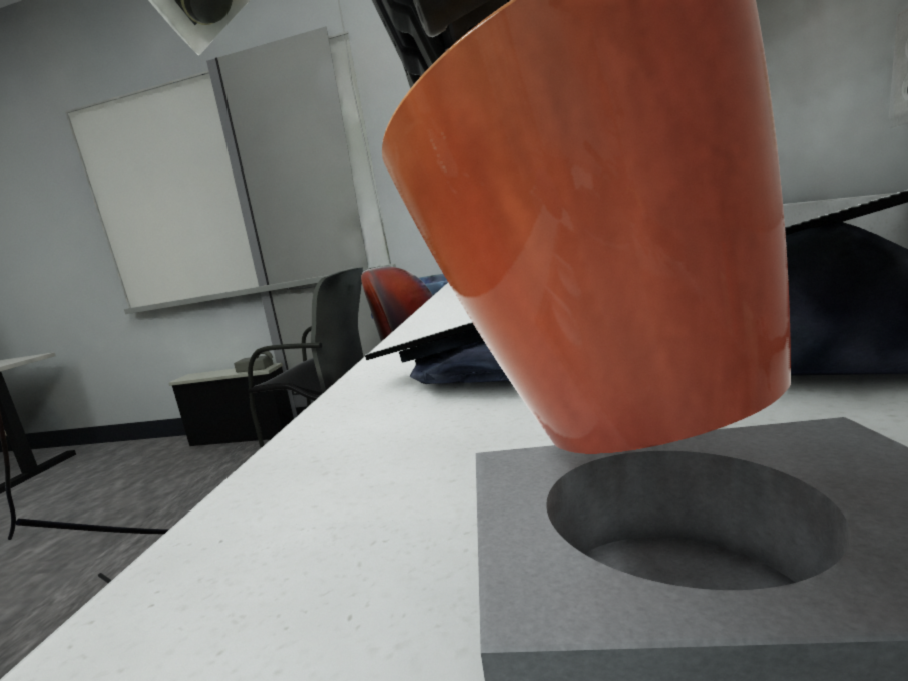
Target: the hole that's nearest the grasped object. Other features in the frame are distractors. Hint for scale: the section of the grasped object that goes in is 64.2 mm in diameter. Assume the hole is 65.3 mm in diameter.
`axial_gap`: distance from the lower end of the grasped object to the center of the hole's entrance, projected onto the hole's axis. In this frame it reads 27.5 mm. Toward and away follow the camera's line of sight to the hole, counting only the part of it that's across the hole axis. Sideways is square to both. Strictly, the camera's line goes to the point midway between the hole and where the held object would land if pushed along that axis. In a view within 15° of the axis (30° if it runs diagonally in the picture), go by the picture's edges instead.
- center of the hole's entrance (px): [679, 504]
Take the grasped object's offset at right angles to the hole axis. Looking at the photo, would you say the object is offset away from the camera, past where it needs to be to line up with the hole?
No
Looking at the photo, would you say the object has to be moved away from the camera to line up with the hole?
Yes
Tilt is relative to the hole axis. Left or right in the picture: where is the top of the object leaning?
Left
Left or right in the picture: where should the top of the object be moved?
Right
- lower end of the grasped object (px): [660, 413]
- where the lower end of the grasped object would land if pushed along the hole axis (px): [663, 518]
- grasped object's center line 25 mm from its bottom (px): [624, 312]
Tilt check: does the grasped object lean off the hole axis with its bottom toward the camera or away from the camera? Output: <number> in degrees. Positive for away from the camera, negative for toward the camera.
-6
